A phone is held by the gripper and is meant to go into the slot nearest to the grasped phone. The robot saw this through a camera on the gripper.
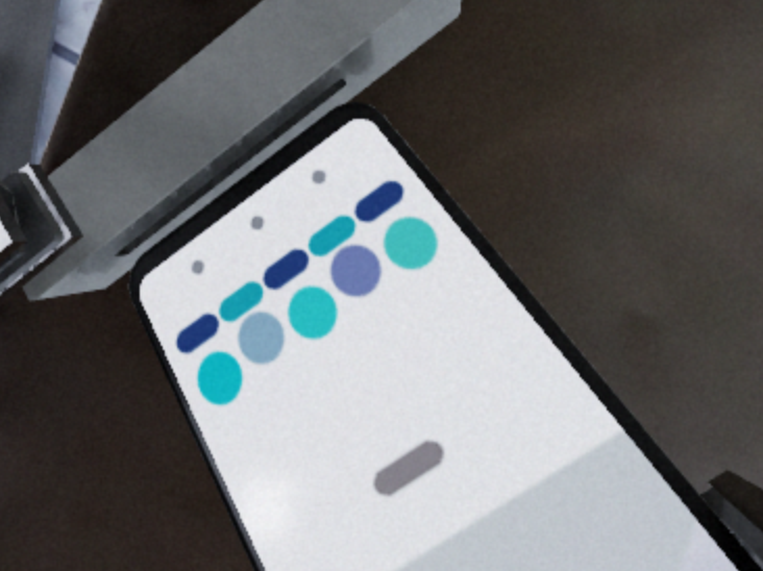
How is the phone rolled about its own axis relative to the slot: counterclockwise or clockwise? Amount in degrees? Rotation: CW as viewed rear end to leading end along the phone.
0°

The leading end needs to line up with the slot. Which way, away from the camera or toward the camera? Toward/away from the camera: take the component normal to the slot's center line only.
away

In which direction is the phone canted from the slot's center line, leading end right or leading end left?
right

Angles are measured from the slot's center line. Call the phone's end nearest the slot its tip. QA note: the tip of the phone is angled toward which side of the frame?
Right

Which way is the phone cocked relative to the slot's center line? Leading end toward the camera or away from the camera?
away
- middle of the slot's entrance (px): [228, 171]
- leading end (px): [239, 185]
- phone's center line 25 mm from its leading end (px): [291, 269]
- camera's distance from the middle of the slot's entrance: 19.1 cm
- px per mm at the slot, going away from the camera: 0.9
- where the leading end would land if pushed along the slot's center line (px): [223, 162]
